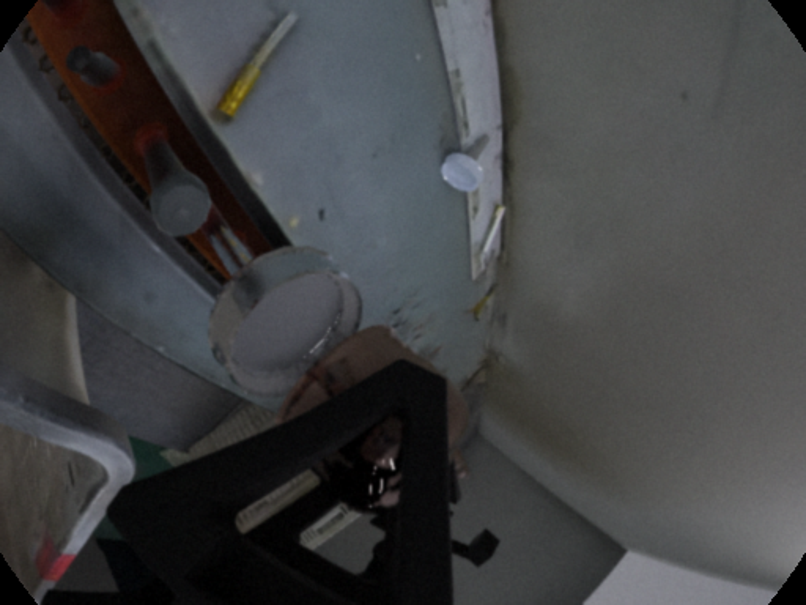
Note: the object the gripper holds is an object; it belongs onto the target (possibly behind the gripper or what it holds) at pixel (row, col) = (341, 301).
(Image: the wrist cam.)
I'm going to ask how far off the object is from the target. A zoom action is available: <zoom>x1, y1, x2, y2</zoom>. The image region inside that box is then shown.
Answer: <zoom>200, 230, 470, 500</zoom>
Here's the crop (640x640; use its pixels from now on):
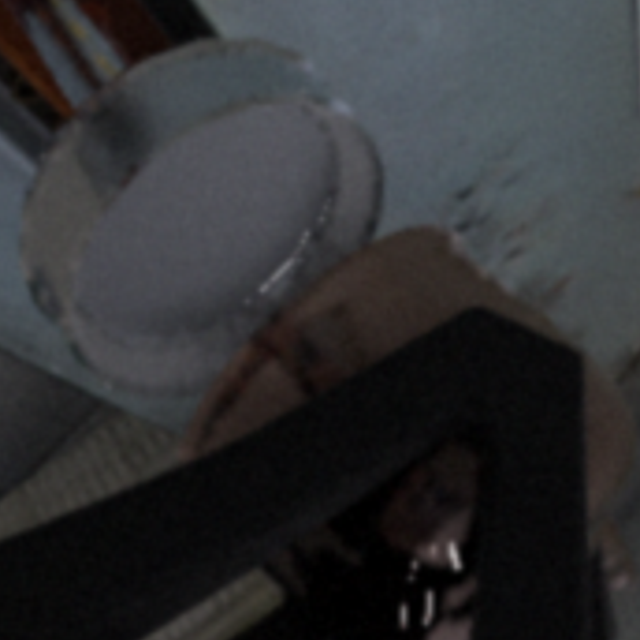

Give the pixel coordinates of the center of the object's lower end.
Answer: (332, 375)

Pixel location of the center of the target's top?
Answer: (240, 265)

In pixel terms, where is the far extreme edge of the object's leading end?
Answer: (369, 416)

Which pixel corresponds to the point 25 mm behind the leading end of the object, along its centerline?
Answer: (453, 496)

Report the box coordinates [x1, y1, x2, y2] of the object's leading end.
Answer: [176, 224, 465, 503]

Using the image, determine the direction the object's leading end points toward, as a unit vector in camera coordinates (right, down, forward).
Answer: [-0.72, -0.58, 0.39]

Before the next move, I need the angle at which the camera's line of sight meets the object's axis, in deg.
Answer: 69 degrees

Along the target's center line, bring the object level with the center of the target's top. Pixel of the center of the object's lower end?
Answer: (284, 320)

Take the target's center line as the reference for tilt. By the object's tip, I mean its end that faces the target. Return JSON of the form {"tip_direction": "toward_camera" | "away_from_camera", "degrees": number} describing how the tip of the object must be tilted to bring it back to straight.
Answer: {"tip_direction": "away_from_camera", "degrees": 7}

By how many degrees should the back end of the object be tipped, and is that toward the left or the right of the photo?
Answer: 2°, toward the left.

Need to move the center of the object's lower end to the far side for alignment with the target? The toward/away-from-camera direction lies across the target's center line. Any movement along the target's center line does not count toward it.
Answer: No

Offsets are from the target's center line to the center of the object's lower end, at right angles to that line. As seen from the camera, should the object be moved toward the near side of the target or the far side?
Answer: near
